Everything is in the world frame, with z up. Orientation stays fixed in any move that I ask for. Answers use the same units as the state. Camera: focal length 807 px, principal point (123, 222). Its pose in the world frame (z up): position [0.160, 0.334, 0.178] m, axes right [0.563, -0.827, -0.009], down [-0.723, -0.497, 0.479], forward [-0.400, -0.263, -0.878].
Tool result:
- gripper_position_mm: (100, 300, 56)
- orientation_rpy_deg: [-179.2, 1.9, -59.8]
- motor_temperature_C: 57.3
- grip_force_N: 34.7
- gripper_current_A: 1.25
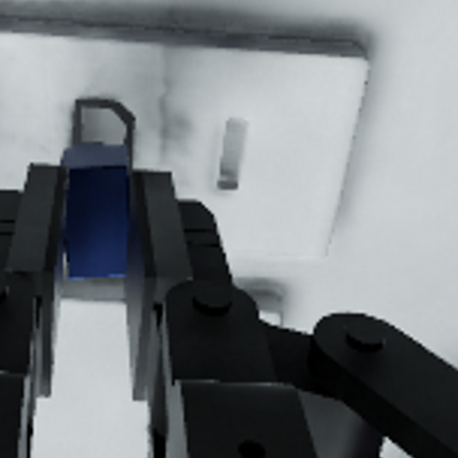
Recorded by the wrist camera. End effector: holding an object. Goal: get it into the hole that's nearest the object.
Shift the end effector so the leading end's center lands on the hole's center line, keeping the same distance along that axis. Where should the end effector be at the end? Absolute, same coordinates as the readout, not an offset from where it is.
(102, 301, 56)
